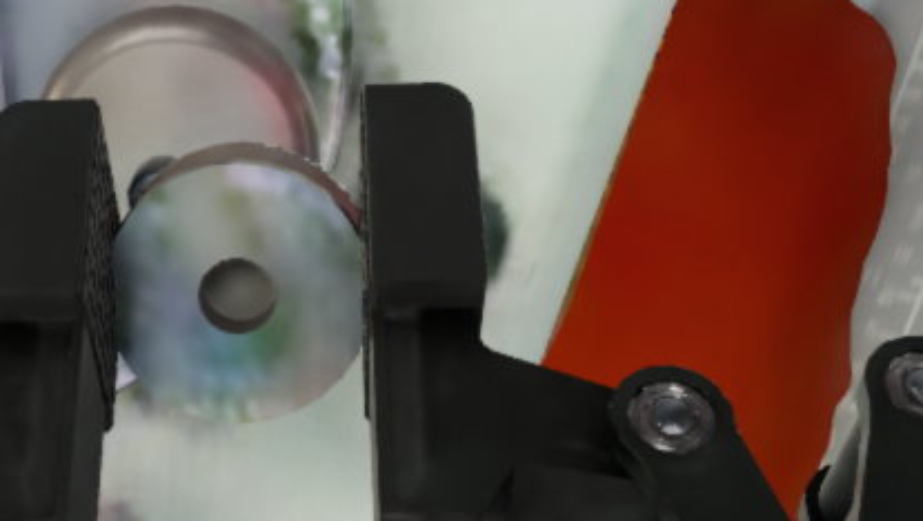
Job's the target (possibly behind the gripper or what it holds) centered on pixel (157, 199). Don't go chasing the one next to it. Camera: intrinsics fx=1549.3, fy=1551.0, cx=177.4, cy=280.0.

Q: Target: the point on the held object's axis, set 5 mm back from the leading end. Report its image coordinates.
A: (240, 285)
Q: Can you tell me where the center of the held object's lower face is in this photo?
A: (243, 268)
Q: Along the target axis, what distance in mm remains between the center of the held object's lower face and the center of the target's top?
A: 8.2 mm
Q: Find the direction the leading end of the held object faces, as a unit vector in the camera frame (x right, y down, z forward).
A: [0.09, -0.28, 0.96]
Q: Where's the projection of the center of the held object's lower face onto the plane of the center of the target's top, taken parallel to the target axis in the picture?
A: (247, 237)
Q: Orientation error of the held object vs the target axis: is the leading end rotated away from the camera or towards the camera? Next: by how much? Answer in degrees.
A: Away, 4 deg
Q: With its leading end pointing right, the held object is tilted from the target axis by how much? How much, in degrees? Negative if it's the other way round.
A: 1
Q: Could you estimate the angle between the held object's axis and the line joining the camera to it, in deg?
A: 16 deg
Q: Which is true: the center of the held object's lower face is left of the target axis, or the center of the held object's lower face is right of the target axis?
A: Right
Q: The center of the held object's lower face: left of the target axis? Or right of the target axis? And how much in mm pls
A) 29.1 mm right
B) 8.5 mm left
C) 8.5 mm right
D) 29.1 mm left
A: C
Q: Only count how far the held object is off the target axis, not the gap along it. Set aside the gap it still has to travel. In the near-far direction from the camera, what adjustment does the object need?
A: Move it nearer the camera.
